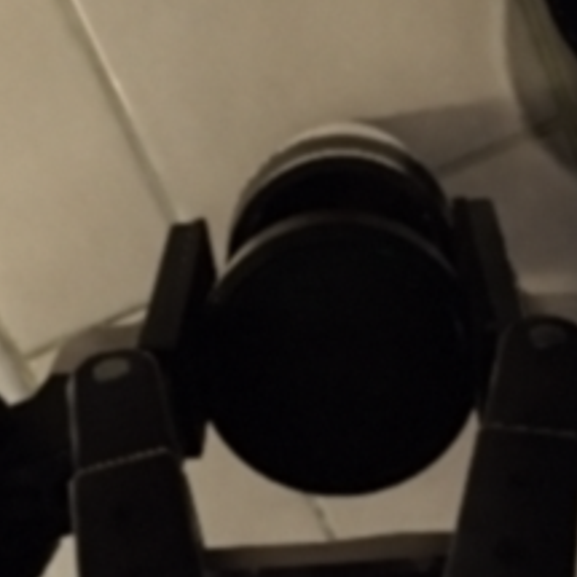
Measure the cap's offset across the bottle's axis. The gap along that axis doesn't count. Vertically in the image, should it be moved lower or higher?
Higher
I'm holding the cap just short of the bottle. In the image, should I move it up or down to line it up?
up
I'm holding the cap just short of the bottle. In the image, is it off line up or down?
down
